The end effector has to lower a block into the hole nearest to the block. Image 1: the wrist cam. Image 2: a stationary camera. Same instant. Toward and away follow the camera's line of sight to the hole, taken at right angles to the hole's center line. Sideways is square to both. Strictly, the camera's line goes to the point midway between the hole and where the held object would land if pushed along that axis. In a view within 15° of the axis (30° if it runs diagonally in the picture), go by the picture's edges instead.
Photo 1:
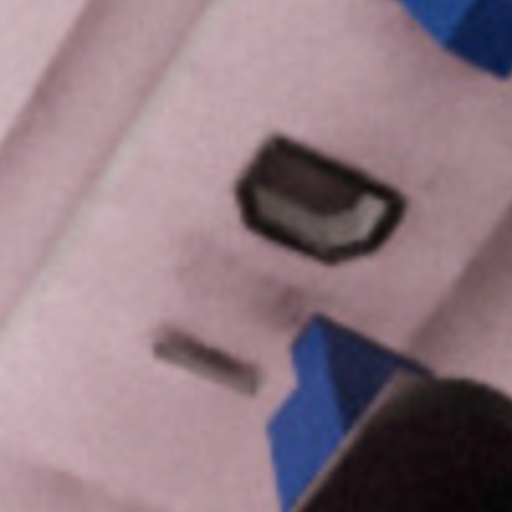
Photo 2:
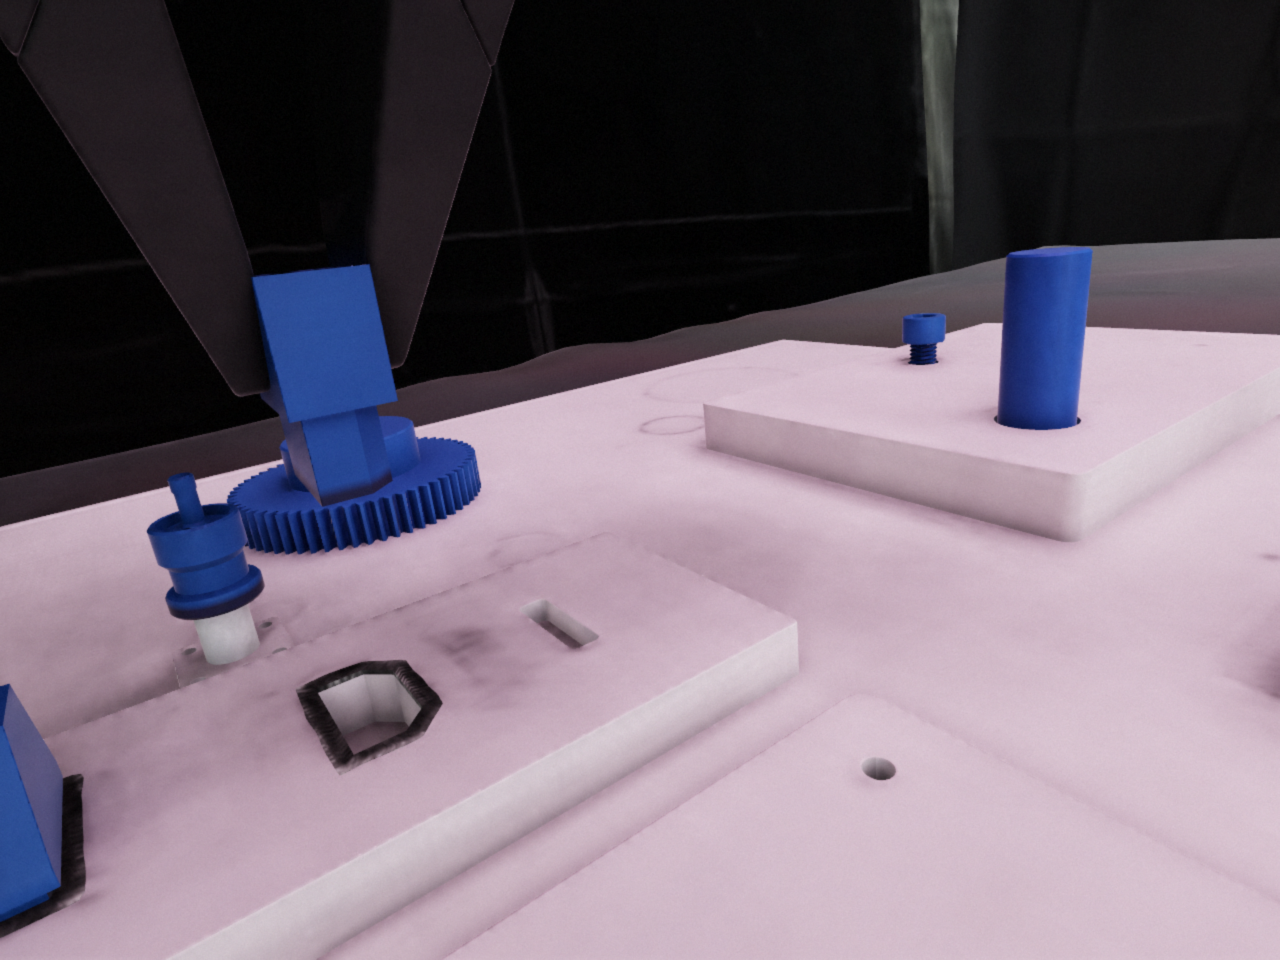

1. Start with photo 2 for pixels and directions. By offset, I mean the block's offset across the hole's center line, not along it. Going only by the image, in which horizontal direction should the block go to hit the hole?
Leftward
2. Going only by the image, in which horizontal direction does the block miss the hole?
Rightward
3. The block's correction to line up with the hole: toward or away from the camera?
Toward
